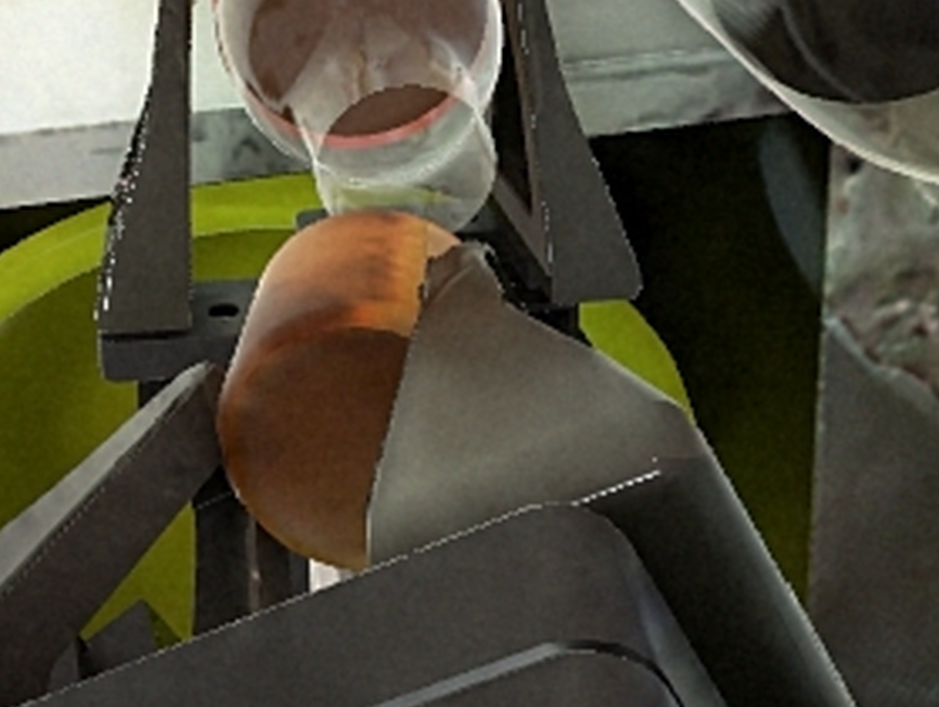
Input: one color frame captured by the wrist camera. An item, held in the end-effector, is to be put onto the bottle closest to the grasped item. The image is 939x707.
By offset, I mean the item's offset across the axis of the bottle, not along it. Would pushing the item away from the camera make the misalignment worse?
Yes
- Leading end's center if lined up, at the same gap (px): (437,260)
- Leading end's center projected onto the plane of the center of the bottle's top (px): (353,228)
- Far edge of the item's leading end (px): (406,440)
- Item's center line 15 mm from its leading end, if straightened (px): (394,401)
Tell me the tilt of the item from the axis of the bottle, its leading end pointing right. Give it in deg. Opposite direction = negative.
9
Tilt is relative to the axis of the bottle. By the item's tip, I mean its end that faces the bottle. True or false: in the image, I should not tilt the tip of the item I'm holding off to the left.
False
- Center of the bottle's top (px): (406,168)
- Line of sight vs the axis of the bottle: 28 deg
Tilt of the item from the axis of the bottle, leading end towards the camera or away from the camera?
Away
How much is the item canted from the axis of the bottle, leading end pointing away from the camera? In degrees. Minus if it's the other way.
10
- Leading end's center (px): (376,327)
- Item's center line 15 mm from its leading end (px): (369,386)
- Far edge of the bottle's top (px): (427,245)
